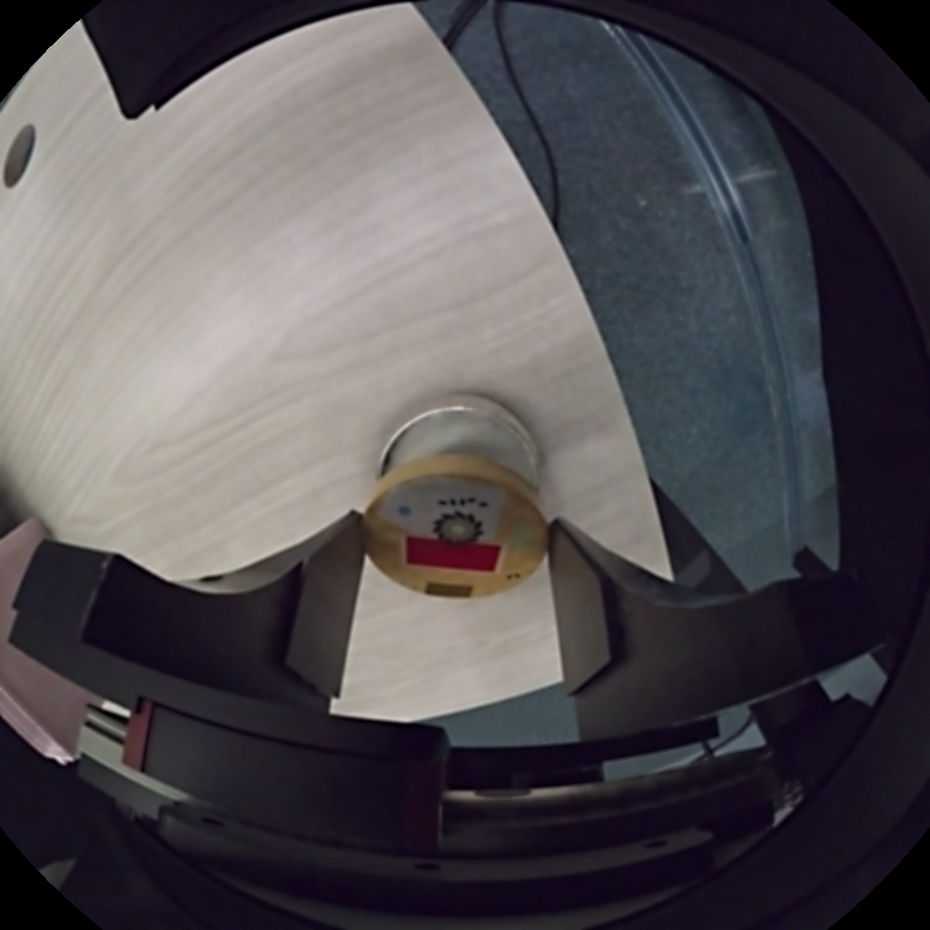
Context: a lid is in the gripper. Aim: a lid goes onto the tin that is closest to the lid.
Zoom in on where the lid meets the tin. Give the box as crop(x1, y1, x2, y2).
crop(330, 330, 690, 690)
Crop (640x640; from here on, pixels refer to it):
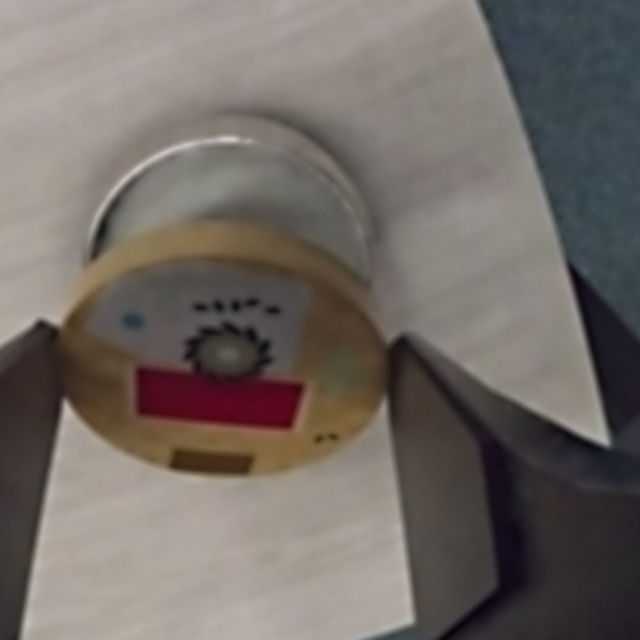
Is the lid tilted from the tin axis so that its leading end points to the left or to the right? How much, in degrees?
Right, 1°
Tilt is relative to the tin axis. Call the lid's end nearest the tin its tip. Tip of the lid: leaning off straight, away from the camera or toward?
Toward
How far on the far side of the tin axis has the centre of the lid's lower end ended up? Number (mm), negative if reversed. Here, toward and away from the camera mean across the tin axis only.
9.8
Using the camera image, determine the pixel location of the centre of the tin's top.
[227, 278]
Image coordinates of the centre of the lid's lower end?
[222, 353]
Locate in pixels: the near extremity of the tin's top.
[233, 134]
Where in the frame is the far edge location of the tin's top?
[222, 398]
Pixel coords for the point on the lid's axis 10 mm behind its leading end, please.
[220, 388]
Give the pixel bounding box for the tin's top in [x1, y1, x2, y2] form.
[82, 135, 373, 398]
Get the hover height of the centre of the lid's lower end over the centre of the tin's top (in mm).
16.2 mm
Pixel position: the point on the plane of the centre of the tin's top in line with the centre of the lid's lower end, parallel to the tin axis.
[224, 316]
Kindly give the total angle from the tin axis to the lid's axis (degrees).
14°
